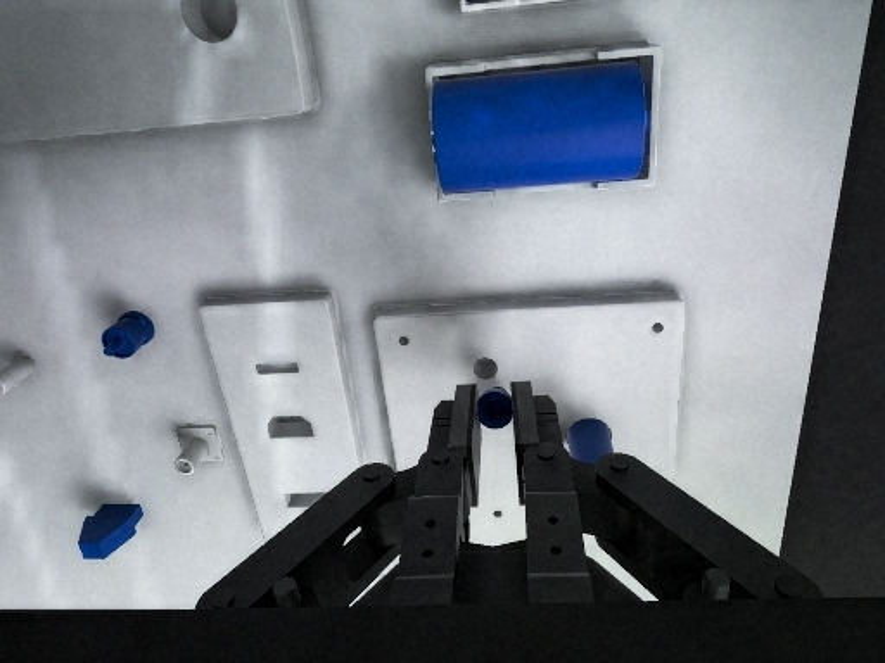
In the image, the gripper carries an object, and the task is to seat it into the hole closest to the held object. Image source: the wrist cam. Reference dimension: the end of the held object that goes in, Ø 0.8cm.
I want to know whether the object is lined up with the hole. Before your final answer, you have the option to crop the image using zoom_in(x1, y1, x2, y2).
zoom_in(420, 320, 600, 500)
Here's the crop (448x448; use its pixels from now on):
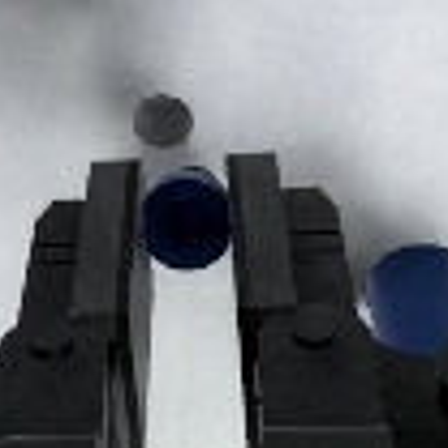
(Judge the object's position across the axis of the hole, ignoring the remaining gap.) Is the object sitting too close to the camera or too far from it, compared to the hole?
Too far
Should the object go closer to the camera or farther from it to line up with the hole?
Closer
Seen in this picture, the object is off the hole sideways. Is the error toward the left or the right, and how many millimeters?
Toward the right, 5.1 mm
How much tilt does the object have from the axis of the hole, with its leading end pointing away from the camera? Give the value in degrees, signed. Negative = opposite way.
23
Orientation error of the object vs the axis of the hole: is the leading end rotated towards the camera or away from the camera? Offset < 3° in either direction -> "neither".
Away
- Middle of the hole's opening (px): [162, 122]
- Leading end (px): [193, 192]
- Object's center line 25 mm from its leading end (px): [187, 220]
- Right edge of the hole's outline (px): [192, 123]
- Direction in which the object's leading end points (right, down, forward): [0.12, -0.05, 0.99]
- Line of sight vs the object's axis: 9°
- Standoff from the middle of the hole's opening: 5.8 mm
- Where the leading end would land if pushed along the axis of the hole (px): [194, 172]
